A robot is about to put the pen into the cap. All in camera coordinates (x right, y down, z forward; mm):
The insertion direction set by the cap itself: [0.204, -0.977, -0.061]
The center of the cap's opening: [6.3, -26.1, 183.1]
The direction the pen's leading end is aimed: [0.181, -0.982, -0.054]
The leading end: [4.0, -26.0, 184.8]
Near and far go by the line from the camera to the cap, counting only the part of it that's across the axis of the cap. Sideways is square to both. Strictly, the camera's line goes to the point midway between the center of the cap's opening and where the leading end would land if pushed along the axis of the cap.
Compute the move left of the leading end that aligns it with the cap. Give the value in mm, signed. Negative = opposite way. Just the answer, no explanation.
-2.2
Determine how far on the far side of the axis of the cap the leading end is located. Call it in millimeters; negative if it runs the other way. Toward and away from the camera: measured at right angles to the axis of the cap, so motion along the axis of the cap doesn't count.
+1.6
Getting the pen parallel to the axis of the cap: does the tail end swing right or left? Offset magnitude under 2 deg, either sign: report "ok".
ok
